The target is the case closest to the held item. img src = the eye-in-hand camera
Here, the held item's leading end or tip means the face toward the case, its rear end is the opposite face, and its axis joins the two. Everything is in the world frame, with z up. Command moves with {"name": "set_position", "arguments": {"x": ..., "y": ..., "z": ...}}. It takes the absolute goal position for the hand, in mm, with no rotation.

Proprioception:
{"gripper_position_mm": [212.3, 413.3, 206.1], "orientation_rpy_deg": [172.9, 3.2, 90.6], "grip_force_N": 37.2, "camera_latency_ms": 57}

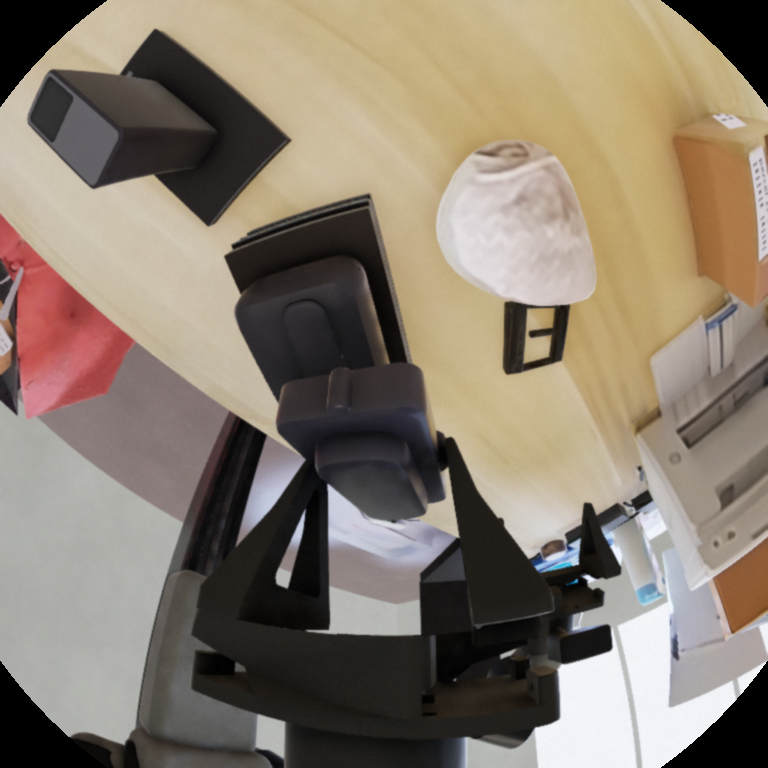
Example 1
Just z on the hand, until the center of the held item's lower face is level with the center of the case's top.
{"name": "set_position", "arguments": {"x": 212.3, "y": 413.3, "z": 165.1}}
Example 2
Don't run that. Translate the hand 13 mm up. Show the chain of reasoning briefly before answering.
Now at [212.3, 413.3, 206.1]
Move by [0.0, 0.0, 13.0]
x: 212.3 + 0.0 = 212.3
y: 413.3 + 0.0 = 413.3
z: 206.1 + 13.0 = 219.1
Answer: {"name": "set_position", "arguments": {"x": 212.3, "y": 413.3, "z": 219.1}}
